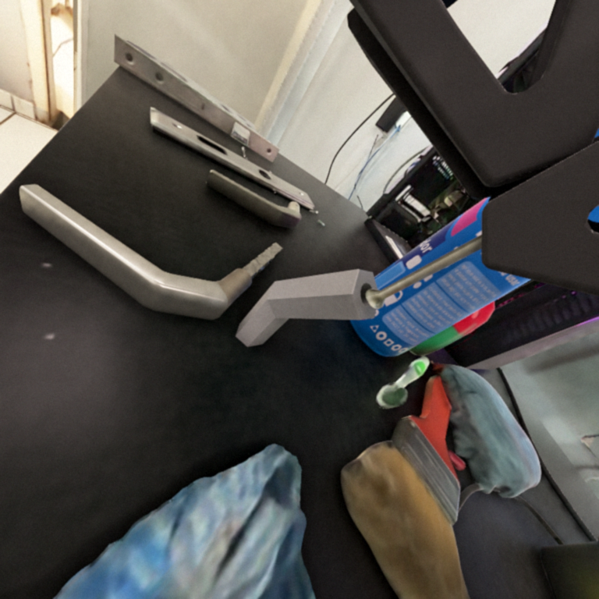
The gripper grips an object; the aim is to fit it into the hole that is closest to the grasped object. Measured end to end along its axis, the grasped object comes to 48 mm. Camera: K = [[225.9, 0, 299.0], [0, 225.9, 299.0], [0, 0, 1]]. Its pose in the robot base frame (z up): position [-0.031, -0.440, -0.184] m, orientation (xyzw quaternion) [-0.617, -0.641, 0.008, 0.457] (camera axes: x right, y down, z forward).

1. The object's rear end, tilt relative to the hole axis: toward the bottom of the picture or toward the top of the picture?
Up

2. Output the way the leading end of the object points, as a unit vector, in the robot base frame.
[-0.16, -0.03, -0.99]

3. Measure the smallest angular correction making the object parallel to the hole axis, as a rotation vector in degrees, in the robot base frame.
[-9, 22, 1]

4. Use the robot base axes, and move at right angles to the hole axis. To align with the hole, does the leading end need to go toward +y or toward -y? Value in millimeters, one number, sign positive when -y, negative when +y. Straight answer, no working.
-0.5

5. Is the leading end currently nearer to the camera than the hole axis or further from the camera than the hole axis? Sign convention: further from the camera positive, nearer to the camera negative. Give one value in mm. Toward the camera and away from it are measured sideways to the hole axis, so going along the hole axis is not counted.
-1.0

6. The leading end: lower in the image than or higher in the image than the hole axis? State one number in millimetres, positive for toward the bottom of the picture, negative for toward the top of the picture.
1.8

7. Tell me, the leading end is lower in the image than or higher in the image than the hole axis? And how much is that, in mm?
1.8 mm lower

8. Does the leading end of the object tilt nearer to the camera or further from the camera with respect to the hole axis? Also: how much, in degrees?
2° further

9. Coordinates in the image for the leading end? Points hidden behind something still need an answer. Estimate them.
(372, 299)

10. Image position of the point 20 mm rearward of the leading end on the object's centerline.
(433, 268)

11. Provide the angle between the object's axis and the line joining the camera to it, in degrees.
64

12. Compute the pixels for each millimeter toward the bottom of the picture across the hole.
2.9

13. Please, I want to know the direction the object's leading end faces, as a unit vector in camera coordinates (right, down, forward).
[-0.62, 0.44, 0.65]

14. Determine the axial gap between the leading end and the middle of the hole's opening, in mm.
2.4

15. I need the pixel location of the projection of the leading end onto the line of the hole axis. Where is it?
(373, 294)

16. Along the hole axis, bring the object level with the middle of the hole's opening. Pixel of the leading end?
(366, 300)

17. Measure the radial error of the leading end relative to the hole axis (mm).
2.1
